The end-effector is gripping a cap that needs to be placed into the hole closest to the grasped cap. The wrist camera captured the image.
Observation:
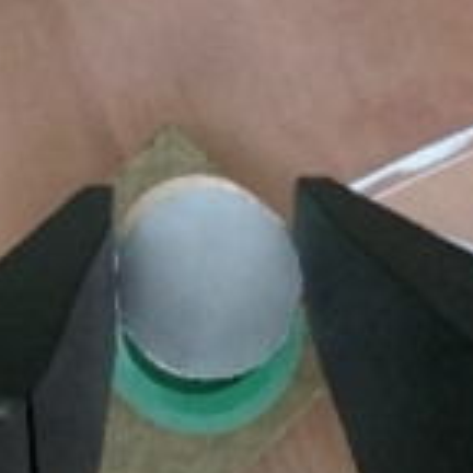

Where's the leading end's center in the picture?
(197,259)

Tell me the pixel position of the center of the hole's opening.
(201,330)

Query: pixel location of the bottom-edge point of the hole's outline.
(201,415)

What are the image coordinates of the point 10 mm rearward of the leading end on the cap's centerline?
(203,271)

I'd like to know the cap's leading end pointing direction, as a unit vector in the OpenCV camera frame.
[-0.02, 0.05, 1.00]

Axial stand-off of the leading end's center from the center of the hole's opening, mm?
Hard to tell from nearly end-on: about 15 to 30 mm. A side view would settle it.

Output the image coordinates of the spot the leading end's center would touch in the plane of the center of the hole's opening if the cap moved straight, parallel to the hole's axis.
(185,235)

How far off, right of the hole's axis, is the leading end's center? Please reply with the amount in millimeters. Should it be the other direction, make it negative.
-2.7

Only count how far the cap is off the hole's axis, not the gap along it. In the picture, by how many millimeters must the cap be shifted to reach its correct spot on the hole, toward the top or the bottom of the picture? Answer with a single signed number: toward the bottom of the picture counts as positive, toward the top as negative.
+16.0 mm
